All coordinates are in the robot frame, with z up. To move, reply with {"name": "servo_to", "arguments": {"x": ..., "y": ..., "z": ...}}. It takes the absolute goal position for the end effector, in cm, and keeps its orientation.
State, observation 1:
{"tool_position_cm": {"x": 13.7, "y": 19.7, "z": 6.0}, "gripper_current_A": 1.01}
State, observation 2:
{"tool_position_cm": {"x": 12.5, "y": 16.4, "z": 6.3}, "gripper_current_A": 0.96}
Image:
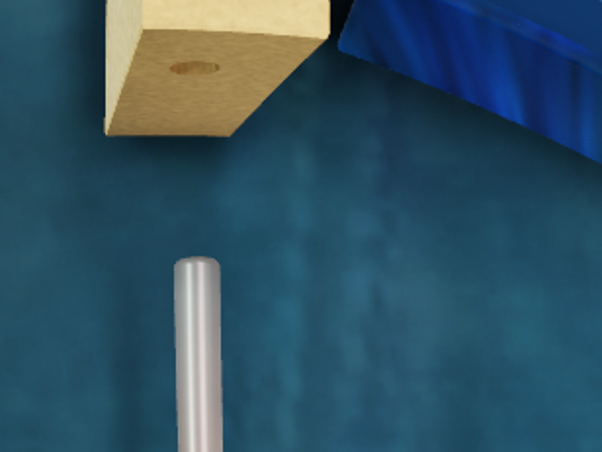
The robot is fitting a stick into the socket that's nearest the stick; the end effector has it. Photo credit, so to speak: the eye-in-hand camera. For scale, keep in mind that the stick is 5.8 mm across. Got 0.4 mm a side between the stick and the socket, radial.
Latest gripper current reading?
0.96 A
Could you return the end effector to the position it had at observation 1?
{"name": "servo_to", "arguments": {"x": 13.7, "y": 19.7, "z": 6.0}}
